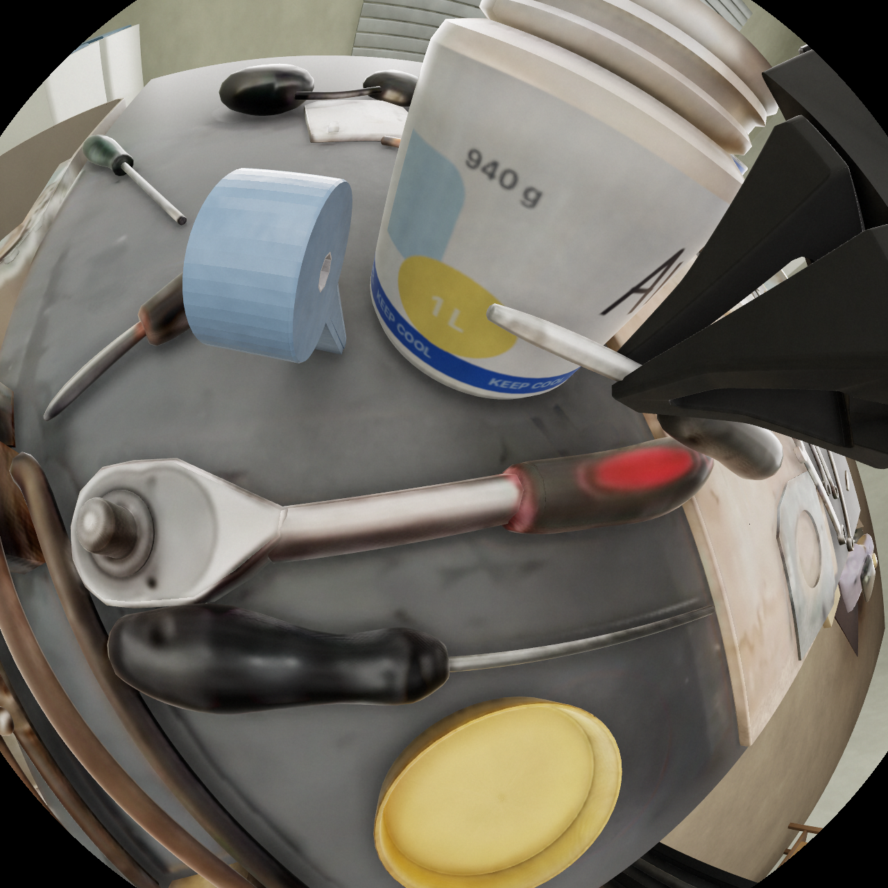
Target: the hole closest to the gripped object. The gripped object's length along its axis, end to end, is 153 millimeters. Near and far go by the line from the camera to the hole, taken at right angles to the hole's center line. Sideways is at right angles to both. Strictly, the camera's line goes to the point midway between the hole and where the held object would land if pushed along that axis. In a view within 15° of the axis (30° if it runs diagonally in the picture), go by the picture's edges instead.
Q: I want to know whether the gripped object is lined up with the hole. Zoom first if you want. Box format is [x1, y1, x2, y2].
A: [280, 30, 720, 470]
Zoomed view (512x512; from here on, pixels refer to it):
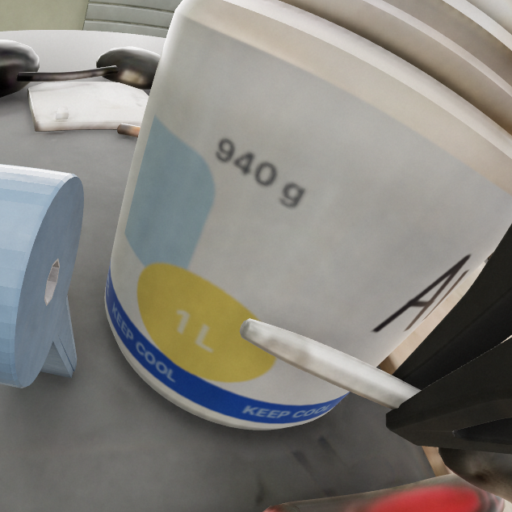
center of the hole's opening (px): (52, 282)
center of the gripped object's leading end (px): (243, 327)
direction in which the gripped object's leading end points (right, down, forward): [-0.91, -0.22, -0.36]
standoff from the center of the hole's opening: 34.6 mm
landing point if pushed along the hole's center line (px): (50, 278)
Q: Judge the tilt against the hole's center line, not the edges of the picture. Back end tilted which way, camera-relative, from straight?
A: Away from the camera.
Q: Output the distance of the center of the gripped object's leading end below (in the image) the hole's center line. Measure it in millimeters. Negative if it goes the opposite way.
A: -0.5
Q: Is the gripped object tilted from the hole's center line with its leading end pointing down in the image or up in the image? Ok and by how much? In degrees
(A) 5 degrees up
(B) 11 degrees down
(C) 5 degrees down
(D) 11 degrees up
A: A
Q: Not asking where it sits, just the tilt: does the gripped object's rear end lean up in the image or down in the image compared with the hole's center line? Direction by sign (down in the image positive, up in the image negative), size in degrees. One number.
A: 5
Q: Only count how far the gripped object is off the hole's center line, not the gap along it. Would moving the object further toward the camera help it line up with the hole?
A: No
